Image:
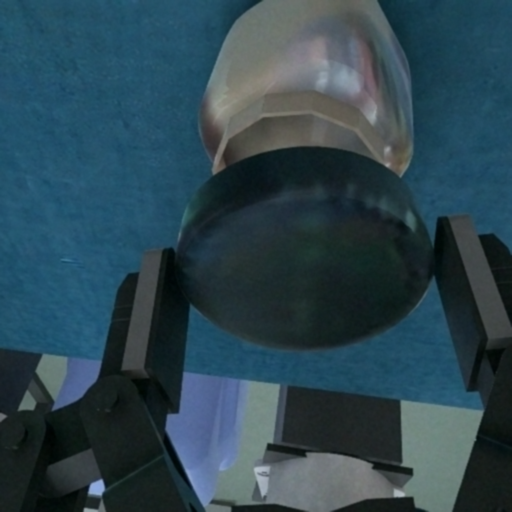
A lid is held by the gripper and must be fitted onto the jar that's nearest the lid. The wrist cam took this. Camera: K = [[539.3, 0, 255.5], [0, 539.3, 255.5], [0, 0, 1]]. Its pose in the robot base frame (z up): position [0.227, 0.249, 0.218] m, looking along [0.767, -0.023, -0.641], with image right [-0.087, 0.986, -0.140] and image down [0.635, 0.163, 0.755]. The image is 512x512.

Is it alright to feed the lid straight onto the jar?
No. Tilt the lid's tail end 7° to the left and 2° further from the camera, pivoting on its leading end. Move the lid 4 mm to the left and 18 mm further from the camera. Then push it straight on.
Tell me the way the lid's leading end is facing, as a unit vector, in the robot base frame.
[0.04, -0.13, -0.99]
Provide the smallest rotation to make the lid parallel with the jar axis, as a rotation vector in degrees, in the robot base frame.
[7, 2, 0]
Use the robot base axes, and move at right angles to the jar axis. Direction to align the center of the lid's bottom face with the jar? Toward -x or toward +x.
+x
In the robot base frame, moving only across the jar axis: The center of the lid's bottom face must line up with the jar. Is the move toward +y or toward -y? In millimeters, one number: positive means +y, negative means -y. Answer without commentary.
-3
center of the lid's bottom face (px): (301, 246)
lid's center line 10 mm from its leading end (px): (303, 274)
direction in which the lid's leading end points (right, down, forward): [0.01, -0.74, 0.67]
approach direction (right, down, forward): [0.14, -0.75, 0.64]
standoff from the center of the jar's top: 45 mm
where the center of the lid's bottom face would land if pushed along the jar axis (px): (313, 144)
